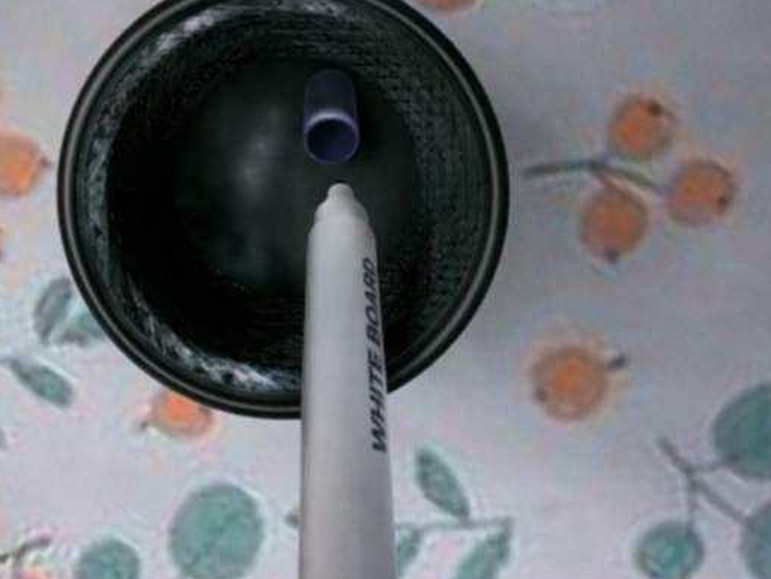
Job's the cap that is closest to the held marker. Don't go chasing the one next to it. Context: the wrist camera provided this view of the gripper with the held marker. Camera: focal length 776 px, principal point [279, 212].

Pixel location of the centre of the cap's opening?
[331, 140]

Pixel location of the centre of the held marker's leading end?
[340, 181]

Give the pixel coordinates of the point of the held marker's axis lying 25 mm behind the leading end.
[341, 239]

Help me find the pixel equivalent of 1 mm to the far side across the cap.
3.0

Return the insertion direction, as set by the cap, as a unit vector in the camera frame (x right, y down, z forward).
[0.04, -0.60, 0.80]

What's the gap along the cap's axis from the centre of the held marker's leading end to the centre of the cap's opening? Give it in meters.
0.0230 m

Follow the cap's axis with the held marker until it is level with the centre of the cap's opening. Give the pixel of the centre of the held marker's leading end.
[338, 135]

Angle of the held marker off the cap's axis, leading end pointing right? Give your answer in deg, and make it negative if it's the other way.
1

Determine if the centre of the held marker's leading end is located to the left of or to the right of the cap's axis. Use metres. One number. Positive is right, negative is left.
0.0020

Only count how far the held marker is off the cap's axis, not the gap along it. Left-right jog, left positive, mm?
2.0 mm

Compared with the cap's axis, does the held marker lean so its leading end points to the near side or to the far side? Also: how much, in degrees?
far side, 3°

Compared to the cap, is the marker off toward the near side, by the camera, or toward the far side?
Toward the near side, 1.8 mm.

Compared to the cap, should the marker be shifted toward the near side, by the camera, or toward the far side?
Toward the far side, 1.8 mm.
